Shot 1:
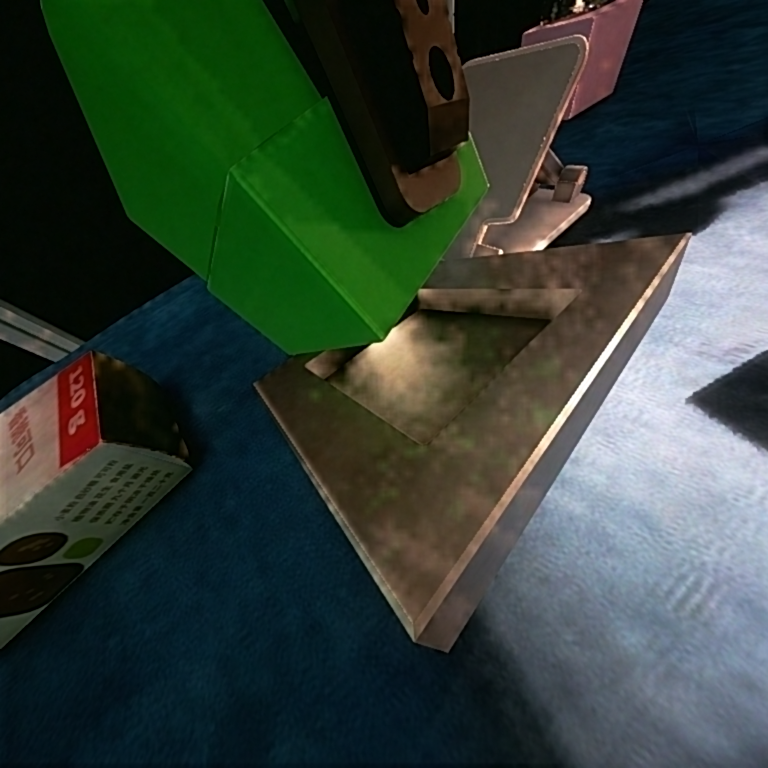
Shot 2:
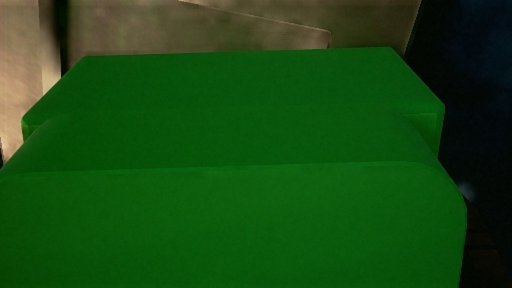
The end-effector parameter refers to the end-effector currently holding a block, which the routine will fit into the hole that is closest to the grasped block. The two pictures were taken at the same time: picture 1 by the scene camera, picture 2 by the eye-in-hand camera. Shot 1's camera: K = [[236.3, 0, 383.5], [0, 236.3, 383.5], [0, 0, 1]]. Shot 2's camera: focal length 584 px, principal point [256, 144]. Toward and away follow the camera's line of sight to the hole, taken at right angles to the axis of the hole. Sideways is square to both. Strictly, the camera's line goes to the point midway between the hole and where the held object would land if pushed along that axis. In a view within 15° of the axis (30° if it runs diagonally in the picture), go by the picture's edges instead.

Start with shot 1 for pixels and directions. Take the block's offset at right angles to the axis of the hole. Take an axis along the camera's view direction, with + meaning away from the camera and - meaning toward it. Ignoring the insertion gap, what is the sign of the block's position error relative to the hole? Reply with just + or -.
+

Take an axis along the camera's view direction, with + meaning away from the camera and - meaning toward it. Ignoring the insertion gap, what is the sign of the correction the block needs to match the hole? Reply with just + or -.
-

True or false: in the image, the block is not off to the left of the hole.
False

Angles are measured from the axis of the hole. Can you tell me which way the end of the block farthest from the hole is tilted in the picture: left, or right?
Left

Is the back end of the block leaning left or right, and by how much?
Left, 17°
